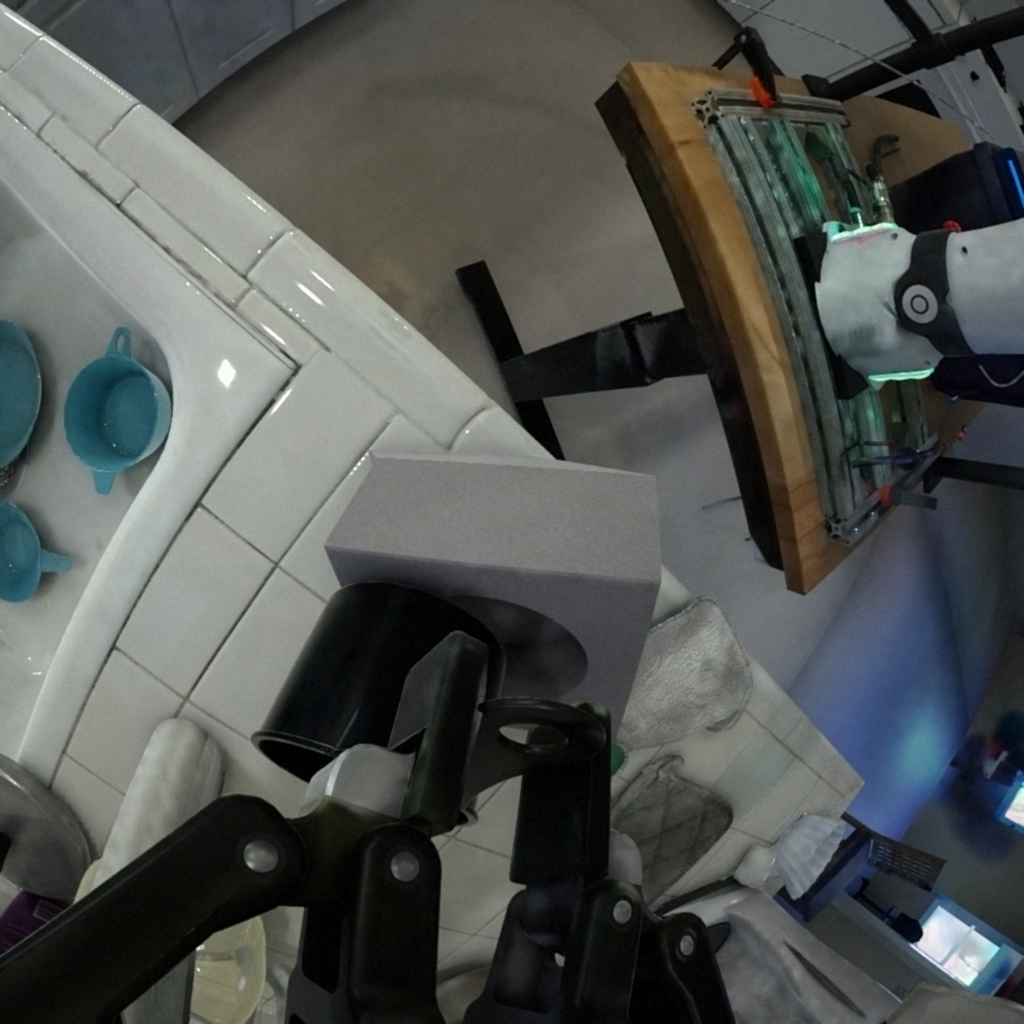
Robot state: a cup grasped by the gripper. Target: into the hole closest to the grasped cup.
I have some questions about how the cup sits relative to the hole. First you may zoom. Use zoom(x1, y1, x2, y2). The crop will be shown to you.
zoom(130, 350, 630, 850)
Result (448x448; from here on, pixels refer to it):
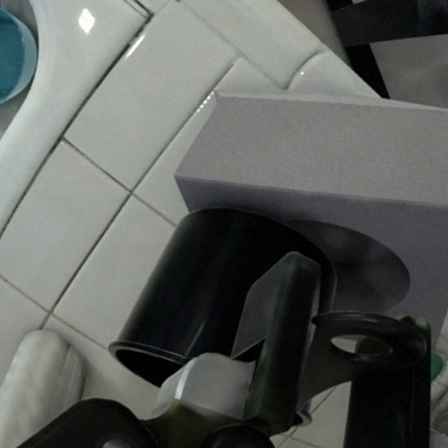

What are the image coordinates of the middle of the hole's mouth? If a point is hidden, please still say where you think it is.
(323, 275)

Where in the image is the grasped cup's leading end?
(255, 258)

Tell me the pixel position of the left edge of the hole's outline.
(240, 249)

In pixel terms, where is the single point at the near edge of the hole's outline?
(344, 226)

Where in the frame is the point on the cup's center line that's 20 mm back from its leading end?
(240, 299)

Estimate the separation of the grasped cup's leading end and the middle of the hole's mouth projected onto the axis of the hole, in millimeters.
4

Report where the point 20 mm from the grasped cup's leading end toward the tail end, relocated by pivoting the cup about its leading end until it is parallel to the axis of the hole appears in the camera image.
(241, 298)

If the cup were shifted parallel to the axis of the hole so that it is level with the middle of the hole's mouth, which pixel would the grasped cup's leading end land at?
(258, 251)

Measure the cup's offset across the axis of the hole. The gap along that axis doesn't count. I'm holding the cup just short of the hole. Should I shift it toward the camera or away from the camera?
I should shift it away from the camera.

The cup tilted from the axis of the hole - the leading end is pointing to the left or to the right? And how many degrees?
1° right

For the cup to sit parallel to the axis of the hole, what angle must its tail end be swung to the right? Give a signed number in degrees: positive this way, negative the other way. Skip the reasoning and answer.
1

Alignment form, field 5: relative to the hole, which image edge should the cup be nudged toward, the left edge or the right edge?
Right edge

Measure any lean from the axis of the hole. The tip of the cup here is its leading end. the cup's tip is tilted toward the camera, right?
yes

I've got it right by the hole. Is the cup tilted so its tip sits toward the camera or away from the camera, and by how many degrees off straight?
Tip toward the camera, 2°
